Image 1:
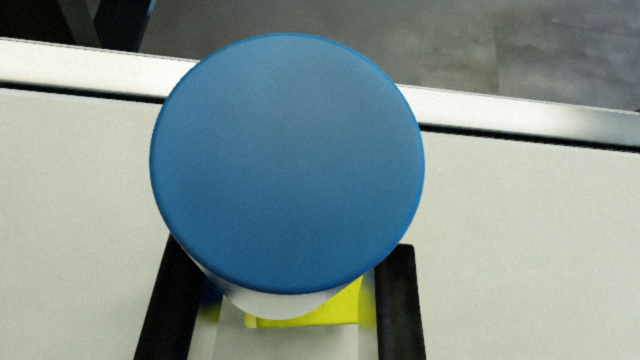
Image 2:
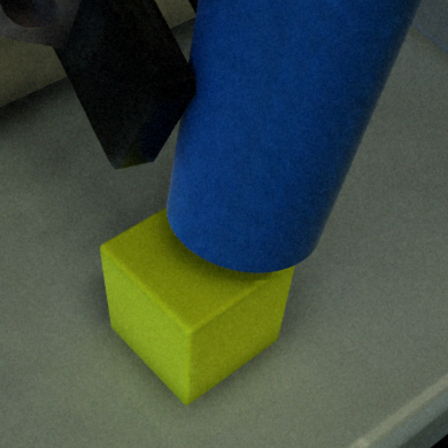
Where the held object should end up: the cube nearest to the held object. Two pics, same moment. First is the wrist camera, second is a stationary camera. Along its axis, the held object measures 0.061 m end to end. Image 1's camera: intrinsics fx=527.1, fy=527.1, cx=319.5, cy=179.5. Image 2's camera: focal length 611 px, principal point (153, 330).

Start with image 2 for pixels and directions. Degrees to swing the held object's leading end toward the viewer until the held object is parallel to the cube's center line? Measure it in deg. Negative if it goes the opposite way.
-3.9

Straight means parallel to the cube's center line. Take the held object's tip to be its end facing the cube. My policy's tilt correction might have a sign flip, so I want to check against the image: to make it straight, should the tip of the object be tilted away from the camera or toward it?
The tip should be tilted away from the camera.

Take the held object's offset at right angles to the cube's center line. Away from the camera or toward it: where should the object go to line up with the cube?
Toward it

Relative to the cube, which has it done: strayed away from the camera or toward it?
away

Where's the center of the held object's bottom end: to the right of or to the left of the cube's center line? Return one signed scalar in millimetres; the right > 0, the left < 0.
8.4

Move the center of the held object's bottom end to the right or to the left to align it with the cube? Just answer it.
left

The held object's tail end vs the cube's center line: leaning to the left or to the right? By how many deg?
6.1° right
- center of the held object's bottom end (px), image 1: (279, 248)
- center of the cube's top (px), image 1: (316, 262)
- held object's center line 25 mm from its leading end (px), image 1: (283, 224)
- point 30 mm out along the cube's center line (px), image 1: (354, 243)
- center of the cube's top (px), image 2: (196, 250)
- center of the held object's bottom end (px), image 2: (243, 217)
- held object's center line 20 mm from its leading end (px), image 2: (268, 126)
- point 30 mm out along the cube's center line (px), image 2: (203, 118)
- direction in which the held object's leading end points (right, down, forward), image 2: [-0.09, 0.62, 0.78]
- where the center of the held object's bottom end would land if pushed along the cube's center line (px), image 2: (241, 235)
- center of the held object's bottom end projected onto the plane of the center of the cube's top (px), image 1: (276, 251)
